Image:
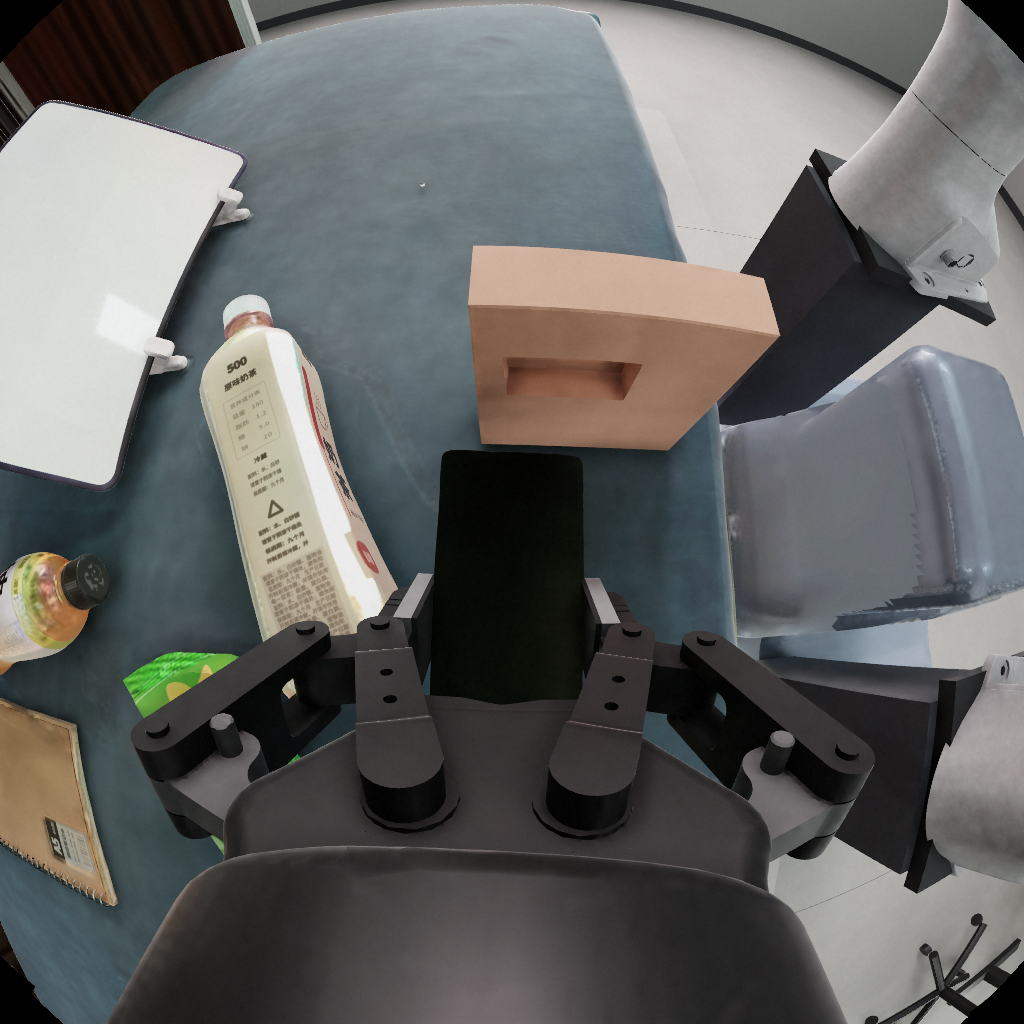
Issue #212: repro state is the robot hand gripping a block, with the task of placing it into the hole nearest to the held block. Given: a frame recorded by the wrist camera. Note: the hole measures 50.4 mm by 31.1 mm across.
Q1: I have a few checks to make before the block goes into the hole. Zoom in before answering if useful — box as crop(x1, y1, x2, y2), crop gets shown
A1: crop(270, 240, 740, 710)
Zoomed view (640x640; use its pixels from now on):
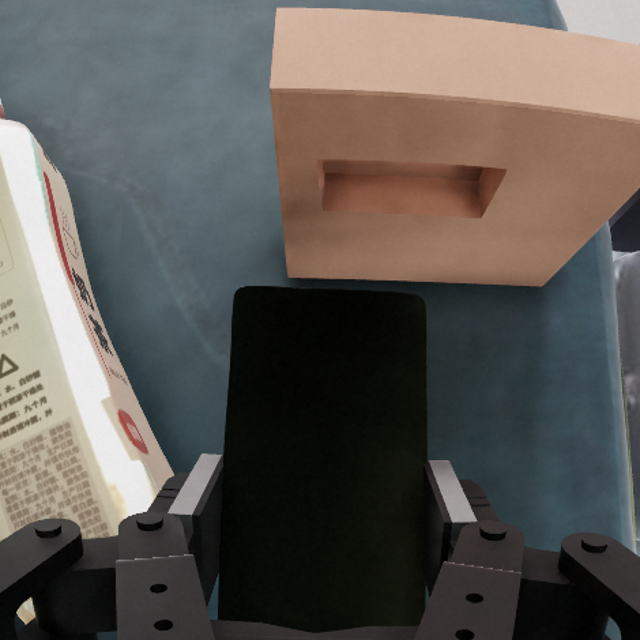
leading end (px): (327, 306)
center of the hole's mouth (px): (406, 190)
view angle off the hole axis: 62°
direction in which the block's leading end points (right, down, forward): [0.03, -0.97, 0.25]
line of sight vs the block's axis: 70°

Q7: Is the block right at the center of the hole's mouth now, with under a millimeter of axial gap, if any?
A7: no
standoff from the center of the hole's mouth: 33 mm
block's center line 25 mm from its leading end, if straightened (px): (325, 398)
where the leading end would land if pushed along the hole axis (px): (329, 198)

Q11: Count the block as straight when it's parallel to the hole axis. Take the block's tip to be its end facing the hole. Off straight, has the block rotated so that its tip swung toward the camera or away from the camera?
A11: Away from the camera

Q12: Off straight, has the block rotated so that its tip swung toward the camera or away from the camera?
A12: Away from the camera

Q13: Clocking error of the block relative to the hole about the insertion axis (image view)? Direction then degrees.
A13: CW 3 deg

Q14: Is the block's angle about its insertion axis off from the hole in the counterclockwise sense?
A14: No.

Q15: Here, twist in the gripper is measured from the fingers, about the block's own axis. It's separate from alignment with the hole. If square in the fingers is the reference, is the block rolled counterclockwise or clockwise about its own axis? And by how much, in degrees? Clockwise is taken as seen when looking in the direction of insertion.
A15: 5° clockwise

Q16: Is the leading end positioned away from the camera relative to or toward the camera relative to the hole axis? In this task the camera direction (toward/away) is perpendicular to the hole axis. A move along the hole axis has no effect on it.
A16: away

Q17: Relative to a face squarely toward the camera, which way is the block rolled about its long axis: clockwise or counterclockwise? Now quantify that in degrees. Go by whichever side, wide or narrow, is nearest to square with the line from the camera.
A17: 4° clockwise

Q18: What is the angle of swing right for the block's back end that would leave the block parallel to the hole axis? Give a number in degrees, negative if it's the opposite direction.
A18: 0
